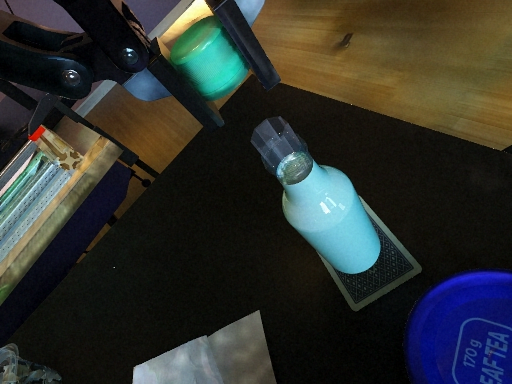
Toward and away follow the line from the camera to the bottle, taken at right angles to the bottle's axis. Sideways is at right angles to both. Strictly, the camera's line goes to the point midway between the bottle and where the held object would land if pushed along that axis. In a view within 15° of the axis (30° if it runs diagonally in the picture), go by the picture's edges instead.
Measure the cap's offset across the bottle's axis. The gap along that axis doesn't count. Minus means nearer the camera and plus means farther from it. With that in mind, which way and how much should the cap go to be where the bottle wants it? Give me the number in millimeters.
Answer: -6.0 mm

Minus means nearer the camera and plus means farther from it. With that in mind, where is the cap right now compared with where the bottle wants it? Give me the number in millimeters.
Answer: +6.0 mm

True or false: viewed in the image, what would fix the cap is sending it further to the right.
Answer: True

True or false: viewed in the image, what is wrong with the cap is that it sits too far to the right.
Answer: False

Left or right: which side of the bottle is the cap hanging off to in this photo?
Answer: left
